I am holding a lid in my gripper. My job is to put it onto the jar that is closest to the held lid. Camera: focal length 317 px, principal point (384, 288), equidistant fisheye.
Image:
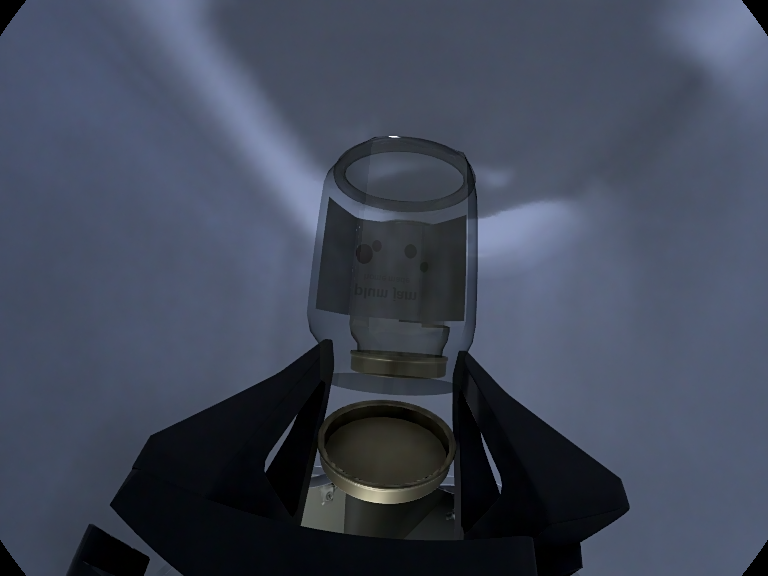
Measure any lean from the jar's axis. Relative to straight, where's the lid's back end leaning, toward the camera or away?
It's leaning away from the camera.
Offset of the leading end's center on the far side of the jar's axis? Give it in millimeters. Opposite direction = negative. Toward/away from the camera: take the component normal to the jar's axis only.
14.0
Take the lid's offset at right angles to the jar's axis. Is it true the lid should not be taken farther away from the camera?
Yes
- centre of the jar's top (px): (390, 382)
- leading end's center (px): (387, 436)
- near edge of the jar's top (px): (389, 394)
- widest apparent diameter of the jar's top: 142 px
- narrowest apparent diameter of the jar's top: 20 px
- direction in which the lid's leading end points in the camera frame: [0.06, -0.97, -0.22]
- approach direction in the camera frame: [0.07, -0.99, 0.15]
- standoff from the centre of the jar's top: 21.2 mm
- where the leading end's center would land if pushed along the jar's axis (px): (392, 376)
